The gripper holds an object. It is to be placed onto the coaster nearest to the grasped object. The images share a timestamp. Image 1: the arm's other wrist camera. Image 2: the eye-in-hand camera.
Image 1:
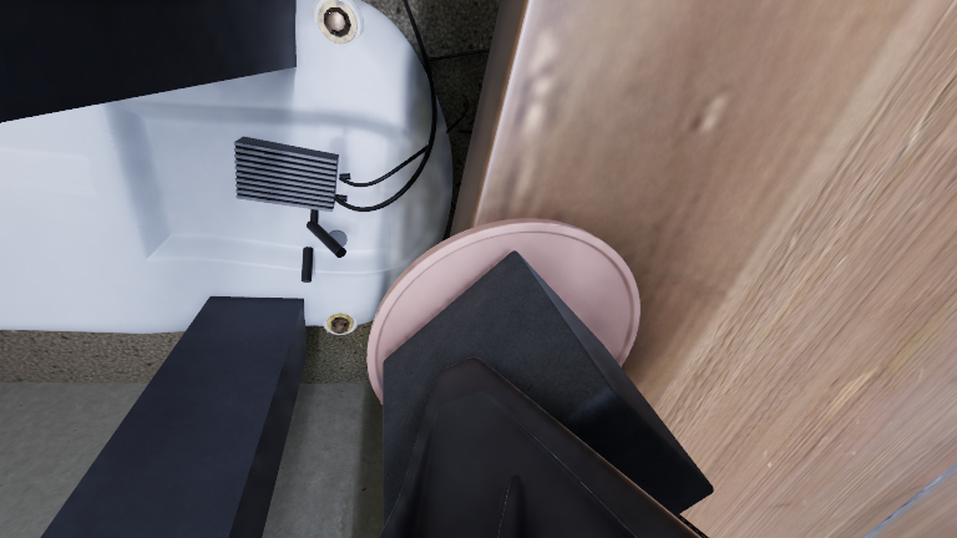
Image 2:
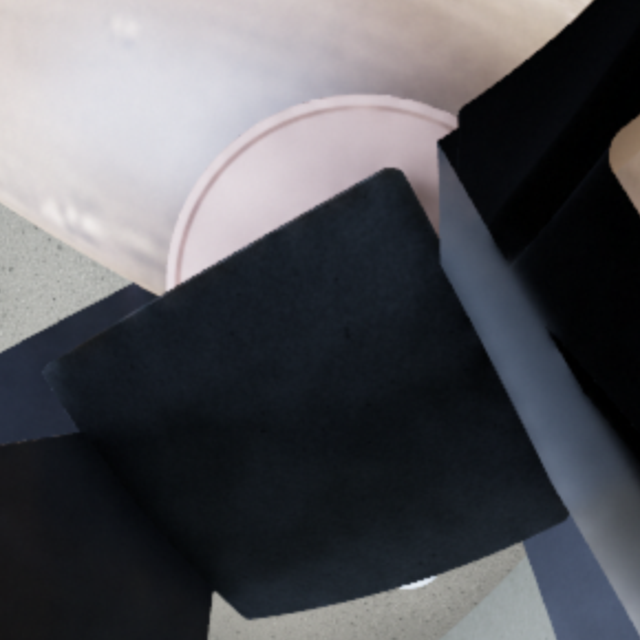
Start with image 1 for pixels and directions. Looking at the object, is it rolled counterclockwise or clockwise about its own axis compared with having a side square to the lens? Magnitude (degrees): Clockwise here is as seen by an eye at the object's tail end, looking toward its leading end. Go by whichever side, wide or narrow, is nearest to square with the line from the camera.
counterclockwise, 22°
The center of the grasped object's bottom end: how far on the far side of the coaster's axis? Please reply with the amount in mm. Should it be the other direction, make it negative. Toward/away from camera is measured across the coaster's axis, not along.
-5.7
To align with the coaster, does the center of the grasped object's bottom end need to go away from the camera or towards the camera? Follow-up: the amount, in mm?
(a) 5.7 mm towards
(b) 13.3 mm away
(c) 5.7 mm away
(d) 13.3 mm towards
c
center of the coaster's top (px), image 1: (510, 349)
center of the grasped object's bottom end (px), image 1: (500, 351)
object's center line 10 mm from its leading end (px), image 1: (509, 374)
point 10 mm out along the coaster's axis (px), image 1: (519, 371)
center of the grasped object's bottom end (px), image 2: (337, 329)
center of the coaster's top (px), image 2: (361, 305)
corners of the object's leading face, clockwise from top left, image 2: (182, 282), (388, 165), (493, 368), (295, 457)
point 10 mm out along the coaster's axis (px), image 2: (360, 320)
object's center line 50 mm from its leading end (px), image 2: (301, 465)
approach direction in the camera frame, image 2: [0.06, -0.13, 0.99]
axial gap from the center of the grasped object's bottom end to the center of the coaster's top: 4.6 mm
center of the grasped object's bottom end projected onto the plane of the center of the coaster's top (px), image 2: (338, 322)
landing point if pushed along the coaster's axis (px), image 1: (496, 342)
